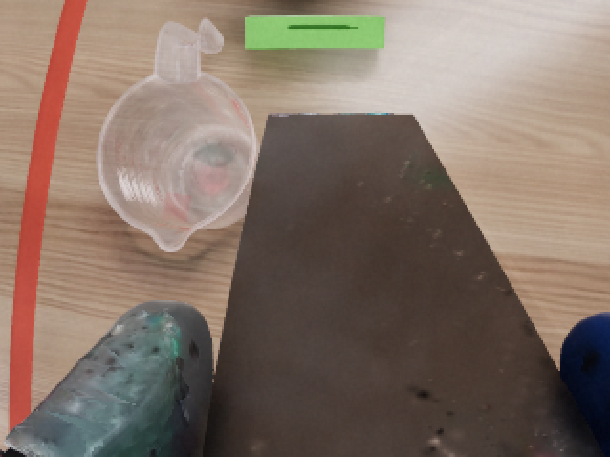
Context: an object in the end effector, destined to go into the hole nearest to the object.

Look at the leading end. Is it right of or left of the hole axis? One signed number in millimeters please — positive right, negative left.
4.4
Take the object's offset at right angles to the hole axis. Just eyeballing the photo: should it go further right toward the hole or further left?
It should go further left.
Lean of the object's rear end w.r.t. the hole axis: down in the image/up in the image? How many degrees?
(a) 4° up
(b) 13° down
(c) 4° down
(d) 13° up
c
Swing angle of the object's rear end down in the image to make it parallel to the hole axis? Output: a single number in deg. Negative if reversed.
-4
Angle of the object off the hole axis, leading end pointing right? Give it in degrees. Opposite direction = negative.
-2
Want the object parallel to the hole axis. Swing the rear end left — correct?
yes
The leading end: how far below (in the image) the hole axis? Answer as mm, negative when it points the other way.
15.2
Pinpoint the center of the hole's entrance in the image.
(322, 26)
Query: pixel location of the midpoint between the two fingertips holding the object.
(393, 278)
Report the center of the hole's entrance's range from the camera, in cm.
40.0 cm
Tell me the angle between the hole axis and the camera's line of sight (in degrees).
3°
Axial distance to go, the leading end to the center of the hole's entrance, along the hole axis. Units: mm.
Hard to tell when looking along the axis: about 201 to 242 mm. A side view would settle it.
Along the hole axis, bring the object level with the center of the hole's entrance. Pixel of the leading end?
(329, 50)
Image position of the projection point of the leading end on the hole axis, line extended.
(324, 64)
